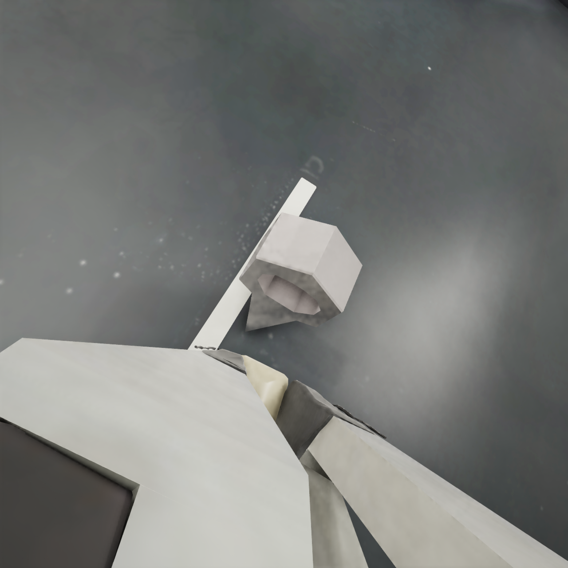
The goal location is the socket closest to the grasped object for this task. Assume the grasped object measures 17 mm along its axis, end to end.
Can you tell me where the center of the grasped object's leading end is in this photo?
x=263, y=366
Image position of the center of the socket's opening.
x=288, y=295
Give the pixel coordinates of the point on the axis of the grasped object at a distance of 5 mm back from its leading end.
x=256, y=383
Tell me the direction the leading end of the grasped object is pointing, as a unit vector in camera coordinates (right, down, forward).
[0.32, -0.80, 0.51]
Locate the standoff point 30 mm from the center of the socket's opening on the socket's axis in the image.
x=241, y=387
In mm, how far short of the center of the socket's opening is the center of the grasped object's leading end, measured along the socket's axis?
22.1 mm
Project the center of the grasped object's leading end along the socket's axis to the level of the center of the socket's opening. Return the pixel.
x=295, y=300
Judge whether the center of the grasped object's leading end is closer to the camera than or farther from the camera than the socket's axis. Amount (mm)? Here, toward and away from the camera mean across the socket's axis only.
0.9 mm farther
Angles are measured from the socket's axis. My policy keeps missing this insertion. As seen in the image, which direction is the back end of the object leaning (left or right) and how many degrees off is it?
Right, 5 degrees
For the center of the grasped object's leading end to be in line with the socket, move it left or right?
Left
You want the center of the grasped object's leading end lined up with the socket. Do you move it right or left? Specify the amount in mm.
2.6 mm left
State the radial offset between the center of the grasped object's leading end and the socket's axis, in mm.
2.7
